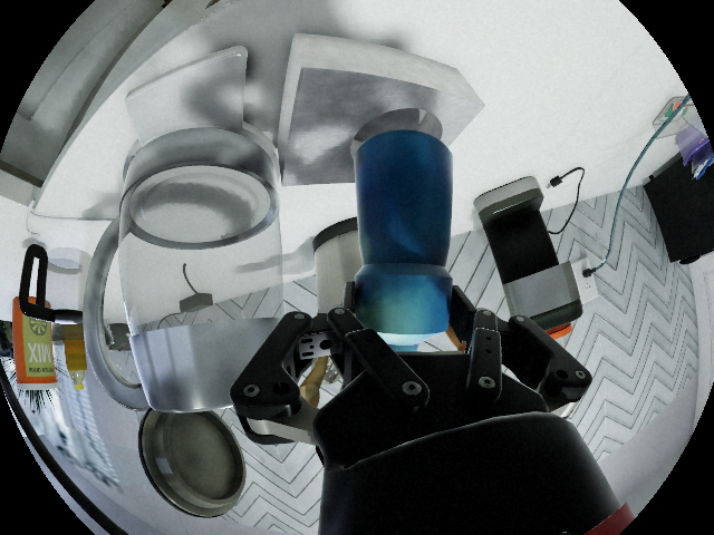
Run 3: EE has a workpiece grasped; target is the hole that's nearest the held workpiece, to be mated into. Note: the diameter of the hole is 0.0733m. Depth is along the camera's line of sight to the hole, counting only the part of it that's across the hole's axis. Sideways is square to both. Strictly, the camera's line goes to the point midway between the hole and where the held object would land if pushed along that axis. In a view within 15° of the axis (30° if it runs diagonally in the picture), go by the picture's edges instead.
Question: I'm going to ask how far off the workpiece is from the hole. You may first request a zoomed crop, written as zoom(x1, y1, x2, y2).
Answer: zoom(180, 10, 590, 420)
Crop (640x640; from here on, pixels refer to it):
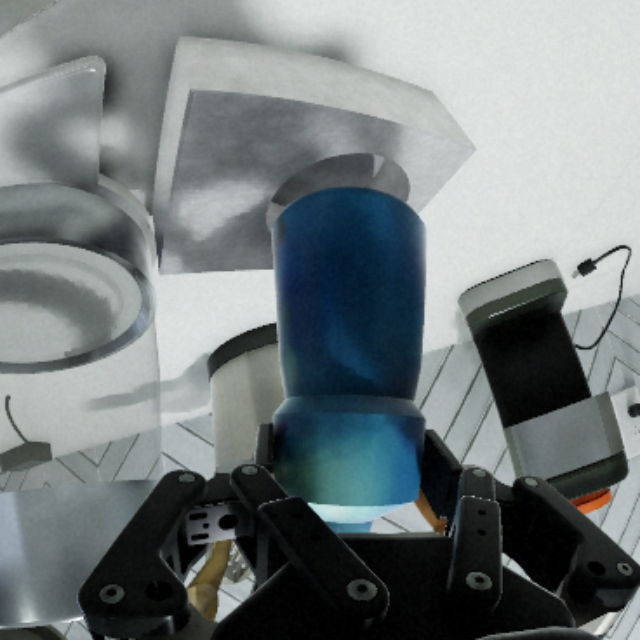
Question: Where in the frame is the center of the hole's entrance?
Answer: [340, 207]
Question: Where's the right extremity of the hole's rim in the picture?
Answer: [409, 183]
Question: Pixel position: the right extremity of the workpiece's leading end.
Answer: [421, 221]
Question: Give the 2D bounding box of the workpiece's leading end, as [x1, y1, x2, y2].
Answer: [277, 185, 420, 257]
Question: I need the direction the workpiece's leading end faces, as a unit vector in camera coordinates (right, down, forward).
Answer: [0.04, -0.99, 0.09]
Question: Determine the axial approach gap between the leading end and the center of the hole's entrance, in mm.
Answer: 12 mm
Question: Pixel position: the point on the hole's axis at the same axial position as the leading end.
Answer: [348, 226]
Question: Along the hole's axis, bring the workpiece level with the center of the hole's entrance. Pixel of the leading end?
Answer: [341, 208]
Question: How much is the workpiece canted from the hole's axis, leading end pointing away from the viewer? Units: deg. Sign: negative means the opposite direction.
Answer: -2
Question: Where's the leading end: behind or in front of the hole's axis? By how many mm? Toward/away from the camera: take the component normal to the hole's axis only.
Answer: Behind, 1 mm
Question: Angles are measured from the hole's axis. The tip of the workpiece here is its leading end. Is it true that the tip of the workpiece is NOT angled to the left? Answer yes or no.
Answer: yes
